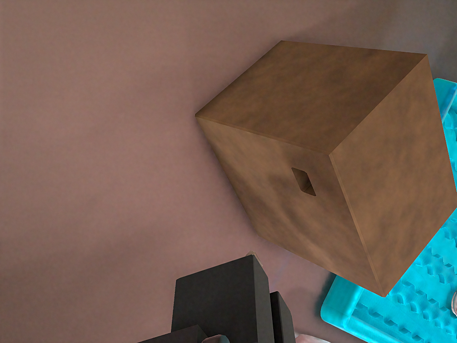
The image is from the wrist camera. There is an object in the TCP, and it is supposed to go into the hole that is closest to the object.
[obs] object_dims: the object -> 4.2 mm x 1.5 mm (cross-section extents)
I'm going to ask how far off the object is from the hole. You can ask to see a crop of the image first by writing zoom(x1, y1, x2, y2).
zoom(220, 150, 380, 310)
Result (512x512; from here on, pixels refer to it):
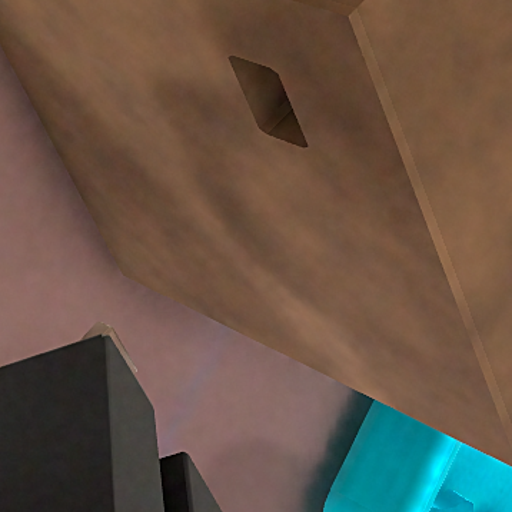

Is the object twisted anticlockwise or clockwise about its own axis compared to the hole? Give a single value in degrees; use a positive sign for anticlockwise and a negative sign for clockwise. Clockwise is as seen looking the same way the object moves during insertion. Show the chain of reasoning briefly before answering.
Across its leading end, its midline runs from [105, 321] to [132, 367]
Matched to the hole, that would run from [106, 322] to [130, 367]
So it's rolled about 3° anticlockwise
So: +3

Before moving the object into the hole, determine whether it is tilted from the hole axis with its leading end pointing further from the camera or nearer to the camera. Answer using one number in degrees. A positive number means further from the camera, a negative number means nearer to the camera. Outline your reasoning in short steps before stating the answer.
Leading end at [118, 345]
10 mm back along its center line: [8, 465]
If it were straight, that would be at [5, 464]
The difference has a component of 0.7 px nearer to the camera
At about 3.63 px/mm, that's 0.7 / 3.63 = 0.2 mm
Its rear end leans asin(0.2 / 10) = 1° that way, so its leading end points further from the camera
So: +1

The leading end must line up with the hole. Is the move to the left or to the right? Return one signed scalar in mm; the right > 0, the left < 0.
-3.8
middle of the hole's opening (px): [268, 102]
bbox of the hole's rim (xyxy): [226, 53, 310, 150]
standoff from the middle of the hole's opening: 18.9 mm
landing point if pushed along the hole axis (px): [312, 140]
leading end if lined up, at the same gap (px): [73, 302]
